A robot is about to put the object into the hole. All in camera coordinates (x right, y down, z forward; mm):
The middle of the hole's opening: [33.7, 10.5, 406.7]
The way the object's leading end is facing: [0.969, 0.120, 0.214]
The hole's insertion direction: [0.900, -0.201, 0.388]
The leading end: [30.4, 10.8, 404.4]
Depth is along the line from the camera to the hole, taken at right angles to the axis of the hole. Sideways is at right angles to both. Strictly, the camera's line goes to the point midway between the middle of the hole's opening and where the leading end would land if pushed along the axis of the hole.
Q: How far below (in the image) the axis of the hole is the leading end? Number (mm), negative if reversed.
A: -0.4

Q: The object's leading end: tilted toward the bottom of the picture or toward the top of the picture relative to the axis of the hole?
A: down

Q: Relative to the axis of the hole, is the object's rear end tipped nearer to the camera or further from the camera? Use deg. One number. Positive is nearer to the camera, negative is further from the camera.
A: -9

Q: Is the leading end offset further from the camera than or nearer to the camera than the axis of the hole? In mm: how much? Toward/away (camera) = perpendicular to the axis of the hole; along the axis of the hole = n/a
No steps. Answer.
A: 0.8 mm nearer
